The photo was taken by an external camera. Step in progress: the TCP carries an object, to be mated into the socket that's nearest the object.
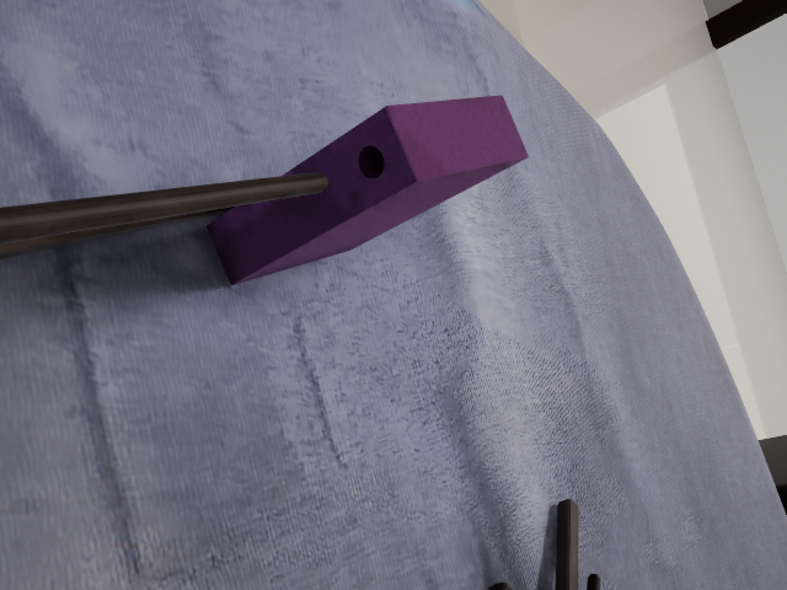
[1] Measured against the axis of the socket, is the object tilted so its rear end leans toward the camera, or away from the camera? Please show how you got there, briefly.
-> Leading end at (322, 181)
50 mm back along its center line: (143, 206)
If it were straight, that would be at (134, 217)
The difference has a component of 11.0 px toward the camera
At about 3.35 px/mm, that's 11.0 / 3.35 = 3.3 mm
Its rear end leans asin(3.3 / 50) = 4° that way, so its leading end points away from the camera
Answer: Toward
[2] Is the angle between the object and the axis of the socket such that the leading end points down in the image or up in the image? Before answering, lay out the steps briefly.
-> Leading end at (322, 181)
50 mm back along its center line: (143, 206)
If it were straight, that would be at (134, 217)
The difference has a component of 9.8 px up in the image
At about 5.73 px/mm, that's 9.8 / 5.73 = 1.7 mm
Its rear end leans asin(1.7 / 50) = 2° that way, so its leading end points down in the image
Answer: Down
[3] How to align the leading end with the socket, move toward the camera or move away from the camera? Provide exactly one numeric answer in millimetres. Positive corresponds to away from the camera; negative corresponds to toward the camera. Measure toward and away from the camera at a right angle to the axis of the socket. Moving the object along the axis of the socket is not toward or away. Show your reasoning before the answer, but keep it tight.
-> Leading end at (322, 181), socket at (371, 162)
Gap along the axis ≈ 11.1 mm
Pushed straight in, it lands at (353, 175)
Its miss has a component of 19.8 px away from the camera
Scale that way ≈ 3.29 px/mm
Offset = 19.8 / 3.29 = 6.0 mm
Answer: -6.0
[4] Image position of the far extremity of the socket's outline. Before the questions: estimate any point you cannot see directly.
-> (358, 164)
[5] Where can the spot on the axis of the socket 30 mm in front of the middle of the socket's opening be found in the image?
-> (278, 178)
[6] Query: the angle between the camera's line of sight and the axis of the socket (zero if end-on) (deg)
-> 39°
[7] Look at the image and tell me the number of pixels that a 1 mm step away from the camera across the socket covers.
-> 3.4
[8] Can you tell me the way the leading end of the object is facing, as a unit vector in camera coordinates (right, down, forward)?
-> [0.56, -0.20, 0.81]
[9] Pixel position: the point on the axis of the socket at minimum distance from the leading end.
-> (339, 167)
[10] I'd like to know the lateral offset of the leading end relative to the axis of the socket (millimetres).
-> 6.5 mm
